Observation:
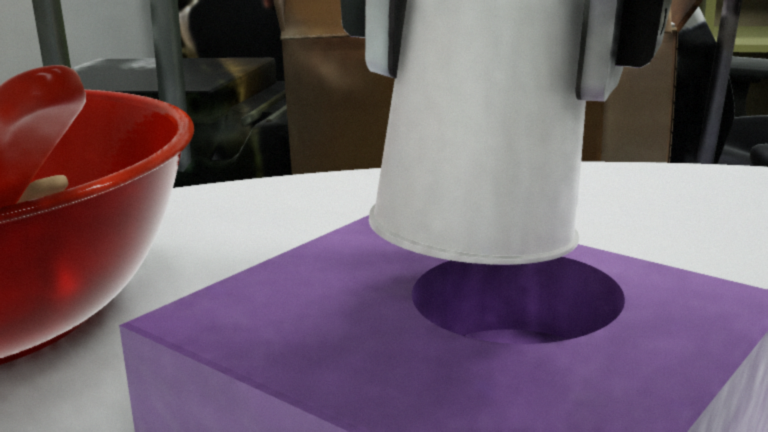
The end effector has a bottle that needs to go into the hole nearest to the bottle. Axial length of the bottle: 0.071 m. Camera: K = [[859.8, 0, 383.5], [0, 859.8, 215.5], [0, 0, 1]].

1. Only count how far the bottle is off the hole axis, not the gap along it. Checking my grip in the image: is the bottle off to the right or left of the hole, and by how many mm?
Left, 10.0 mm
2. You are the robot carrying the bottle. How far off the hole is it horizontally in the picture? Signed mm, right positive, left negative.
-10.0 mm
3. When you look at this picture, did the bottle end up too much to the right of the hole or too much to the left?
left
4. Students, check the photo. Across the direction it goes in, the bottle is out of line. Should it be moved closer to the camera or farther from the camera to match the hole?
Farther
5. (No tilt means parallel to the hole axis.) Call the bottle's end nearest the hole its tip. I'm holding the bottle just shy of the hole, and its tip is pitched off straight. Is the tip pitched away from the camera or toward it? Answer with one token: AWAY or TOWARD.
TOWARD
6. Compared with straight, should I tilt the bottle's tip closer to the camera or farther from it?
Farther from the camera.
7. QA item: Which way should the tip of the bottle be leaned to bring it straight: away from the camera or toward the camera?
The tip should be leaned 4° away from the camera.
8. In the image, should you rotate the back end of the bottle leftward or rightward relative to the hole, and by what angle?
Leftward, 5°
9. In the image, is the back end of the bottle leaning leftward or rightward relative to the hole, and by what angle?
Rightward, 5°
